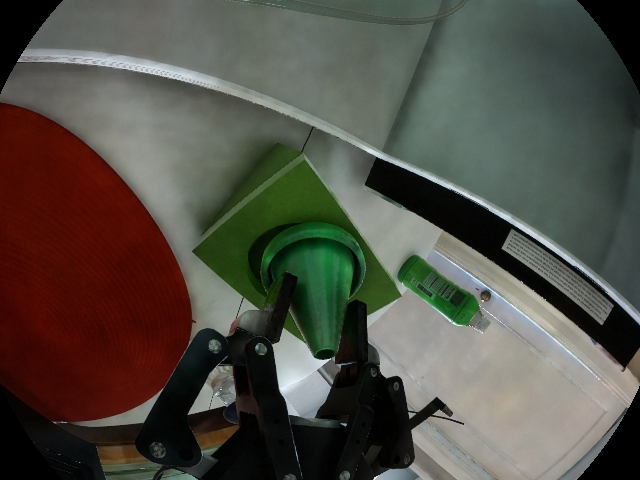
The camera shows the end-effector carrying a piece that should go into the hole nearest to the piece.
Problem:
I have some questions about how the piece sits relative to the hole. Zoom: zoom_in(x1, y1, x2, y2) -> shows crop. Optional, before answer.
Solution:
zoom_in(190, 120, 450, 380)
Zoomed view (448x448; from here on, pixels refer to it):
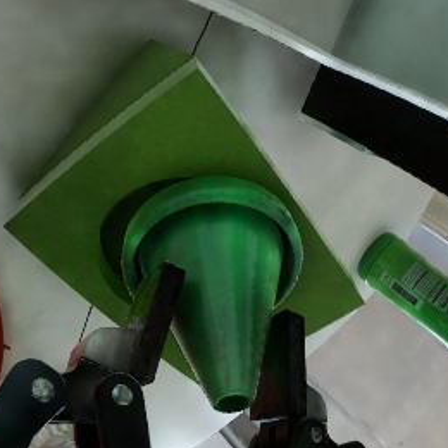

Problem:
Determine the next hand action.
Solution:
Shift the piece 11.2 mm left and 0.9 mm to the far side. Then guide it straight in.
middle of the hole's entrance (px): [183, 257]
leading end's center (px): [211, 254]
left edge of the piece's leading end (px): [124, 261]
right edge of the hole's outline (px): [271, 249]
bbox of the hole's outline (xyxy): [95, 177, 271, 318]
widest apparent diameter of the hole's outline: 175 px
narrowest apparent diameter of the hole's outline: 141 px
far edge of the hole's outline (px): [190, 318]
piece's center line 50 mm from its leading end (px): [225, 351]
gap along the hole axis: 0.6 mm
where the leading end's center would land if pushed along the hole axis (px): [211, 253]
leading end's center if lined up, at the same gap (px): [183, 258]
